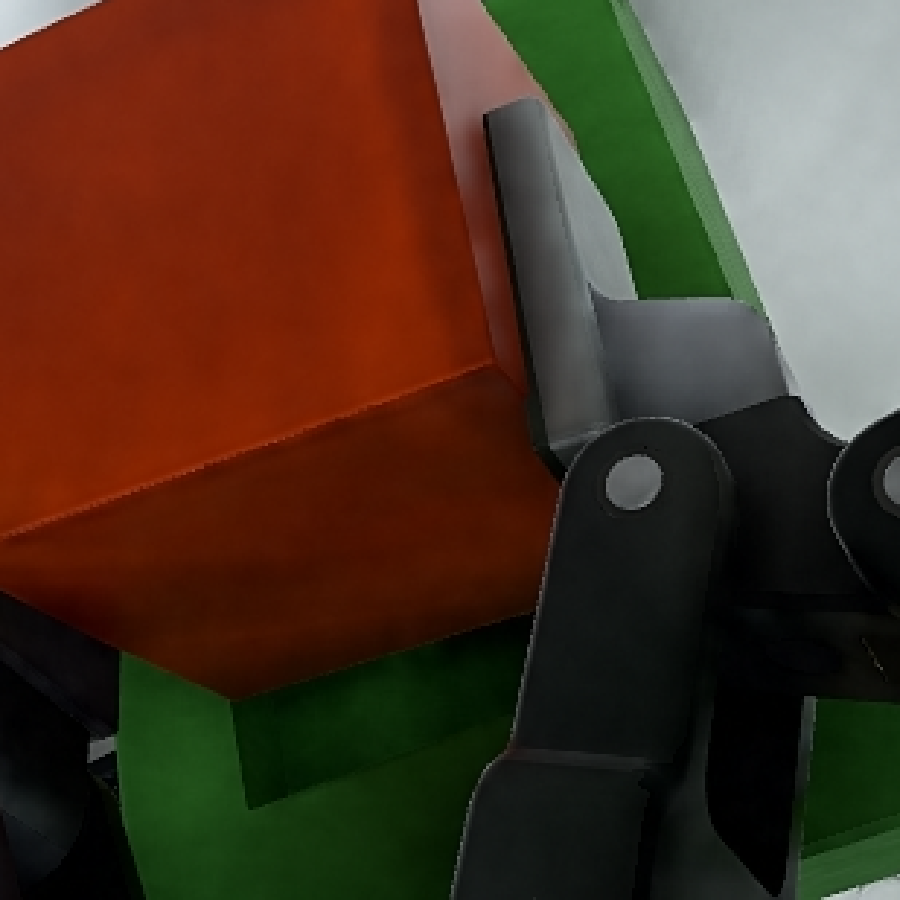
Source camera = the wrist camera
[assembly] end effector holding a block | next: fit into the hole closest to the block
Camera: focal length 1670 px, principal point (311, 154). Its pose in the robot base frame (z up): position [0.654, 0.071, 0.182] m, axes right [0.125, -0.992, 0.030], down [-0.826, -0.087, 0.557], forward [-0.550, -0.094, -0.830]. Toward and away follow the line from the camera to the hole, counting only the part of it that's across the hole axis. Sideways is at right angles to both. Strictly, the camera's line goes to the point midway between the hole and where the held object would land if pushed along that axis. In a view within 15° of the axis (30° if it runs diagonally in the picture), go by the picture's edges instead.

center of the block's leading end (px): (410, 407)
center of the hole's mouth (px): (417, 484)
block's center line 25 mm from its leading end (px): (303, 314)
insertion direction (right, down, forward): [0.46, 0.50, 0.73]
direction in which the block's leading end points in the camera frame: [0.46, 0.48, 0.75]
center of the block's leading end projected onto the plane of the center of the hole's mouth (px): (428, 424)
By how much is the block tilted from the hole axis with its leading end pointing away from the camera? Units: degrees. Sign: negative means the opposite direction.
1
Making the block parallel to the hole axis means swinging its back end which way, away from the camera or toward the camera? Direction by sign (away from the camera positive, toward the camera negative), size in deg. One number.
1
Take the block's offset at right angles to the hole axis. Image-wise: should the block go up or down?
Down
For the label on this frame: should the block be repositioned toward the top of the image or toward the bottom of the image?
Bottom
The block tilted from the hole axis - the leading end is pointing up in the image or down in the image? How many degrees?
1° up
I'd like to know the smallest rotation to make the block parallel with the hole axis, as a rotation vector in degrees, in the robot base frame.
[-1, 1, 0]
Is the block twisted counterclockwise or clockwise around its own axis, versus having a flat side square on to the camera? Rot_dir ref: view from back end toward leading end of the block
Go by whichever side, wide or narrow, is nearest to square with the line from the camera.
clockwise
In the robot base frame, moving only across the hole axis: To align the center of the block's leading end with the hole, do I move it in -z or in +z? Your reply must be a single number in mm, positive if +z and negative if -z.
6.0
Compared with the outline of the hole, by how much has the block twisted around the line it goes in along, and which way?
Clockwise, 4°.
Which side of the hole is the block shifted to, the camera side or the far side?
The far side, 4.0 mm.
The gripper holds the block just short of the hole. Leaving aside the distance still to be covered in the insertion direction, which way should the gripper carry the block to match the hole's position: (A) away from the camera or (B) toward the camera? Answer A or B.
B
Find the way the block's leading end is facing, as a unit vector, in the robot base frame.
[-0.75, -0.57, -0.34]
